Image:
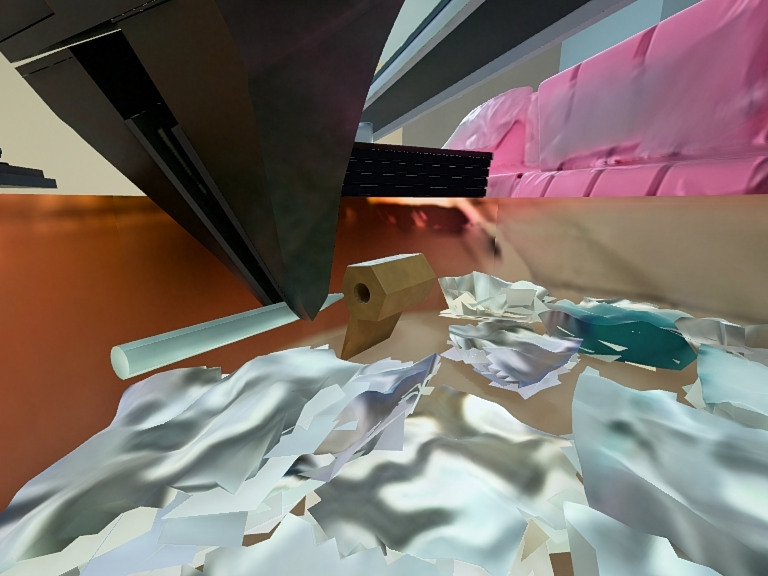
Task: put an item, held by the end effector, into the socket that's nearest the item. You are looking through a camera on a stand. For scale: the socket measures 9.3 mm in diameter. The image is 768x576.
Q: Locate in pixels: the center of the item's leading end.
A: [342, 295]
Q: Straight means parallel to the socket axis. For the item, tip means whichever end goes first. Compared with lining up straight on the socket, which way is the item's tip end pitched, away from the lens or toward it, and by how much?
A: Away from the lens, 10°
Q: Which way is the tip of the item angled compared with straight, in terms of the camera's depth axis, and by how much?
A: Away from the camera, 10°
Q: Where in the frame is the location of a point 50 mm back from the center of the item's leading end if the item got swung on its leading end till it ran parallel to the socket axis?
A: [220, 332]
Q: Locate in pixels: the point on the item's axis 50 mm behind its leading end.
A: [237, 327]
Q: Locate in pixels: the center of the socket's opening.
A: [361, 293]
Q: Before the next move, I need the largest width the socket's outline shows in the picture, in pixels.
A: 22 px
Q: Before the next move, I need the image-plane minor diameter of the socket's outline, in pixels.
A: 16 px
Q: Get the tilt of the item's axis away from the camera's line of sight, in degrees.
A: 37°
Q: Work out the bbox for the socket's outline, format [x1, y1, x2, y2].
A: [353, 283, 369, 303]
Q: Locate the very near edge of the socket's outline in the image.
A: [369, 291]
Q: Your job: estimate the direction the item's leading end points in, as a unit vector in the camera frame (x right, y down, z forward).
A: [0.47, -0.16, 0.87]
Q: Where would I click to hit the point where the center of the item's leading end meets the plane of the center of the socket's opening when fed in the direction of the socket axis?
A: [361, 289]
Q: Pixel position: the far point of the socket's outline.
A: [354, 295]
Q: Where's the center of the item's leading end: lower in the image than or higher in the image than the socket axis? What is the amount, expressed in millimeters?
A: higher, 2 mm
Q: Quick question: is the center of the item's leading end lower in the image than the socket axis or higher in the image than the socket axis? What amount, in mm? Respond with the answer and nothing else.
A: higher, 2 mm
